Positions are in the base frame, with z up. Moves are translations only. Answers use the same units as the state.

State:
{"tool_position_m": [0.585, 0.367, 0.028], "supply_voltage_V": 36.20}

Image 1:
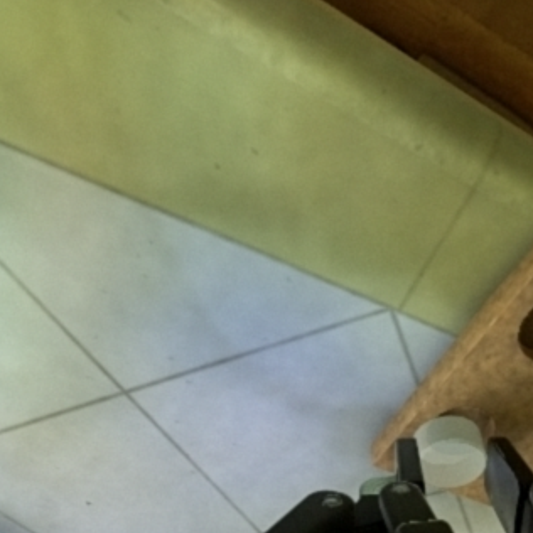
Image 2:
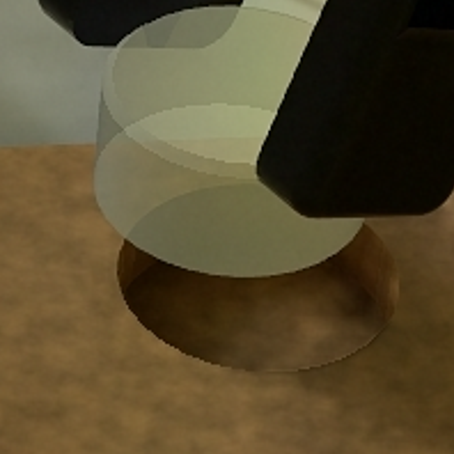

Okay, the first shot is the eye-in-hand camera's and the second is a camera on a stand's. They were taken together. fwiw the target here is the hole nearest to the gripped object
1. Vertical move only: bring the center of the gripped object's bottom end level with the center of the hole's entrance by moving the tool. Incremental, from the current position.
[0.000, 0.000, -0.006]
